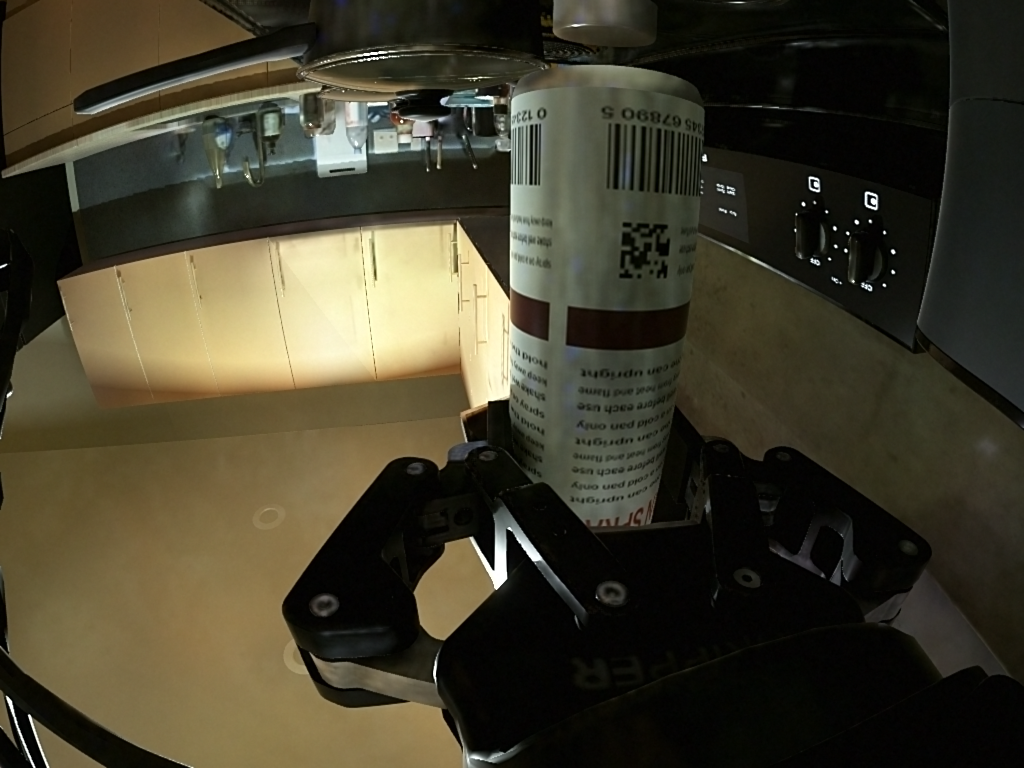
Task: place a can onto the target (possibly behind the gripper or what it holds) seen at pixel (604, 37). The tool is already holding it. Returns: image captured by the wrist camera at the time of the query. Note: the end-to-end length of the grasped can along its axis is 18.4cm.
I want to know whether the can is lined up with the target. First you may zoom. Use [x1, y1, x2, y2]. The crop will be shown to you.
[410, 0, 880, 470]
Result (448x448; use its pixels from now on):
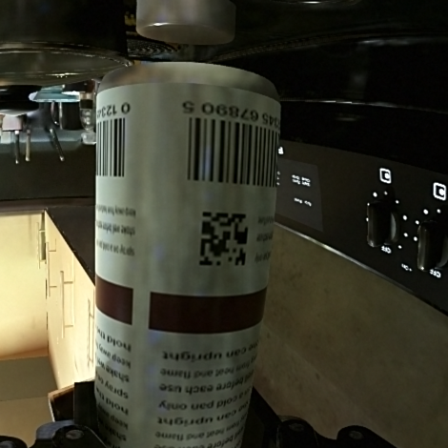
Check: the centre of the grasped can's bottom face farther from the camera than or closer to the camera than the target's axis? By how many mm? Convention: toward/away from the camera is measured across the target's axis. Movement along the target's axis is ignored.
12 mm farther
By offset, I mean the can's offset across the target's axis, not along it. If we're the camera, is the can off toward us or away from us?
away from us
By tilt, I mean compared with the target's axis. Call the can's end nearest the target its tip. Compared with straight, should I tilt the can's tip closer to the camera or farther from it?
Closer to the camera.
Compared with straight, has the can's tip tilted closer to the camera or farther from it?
Farther from the camera.
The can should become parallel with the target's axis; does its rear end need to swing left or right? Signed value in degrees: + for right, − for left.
-2
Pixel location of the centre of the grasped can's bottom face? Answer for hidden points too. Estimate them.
x=189, y=81
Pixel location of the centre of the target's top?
x=185, y=35
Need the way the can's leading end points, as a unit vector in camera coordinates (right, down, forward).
[0.01, -0.91, -0.42]
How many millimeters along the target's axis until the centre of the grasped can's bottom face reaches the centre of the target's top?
12 mm
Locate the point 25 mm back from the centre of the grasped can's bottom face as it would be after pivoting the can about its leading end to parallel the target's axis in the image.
x=184, y=162
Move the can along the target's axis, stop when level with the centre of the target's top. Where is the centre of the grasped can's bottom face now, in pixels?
x=190, y=44
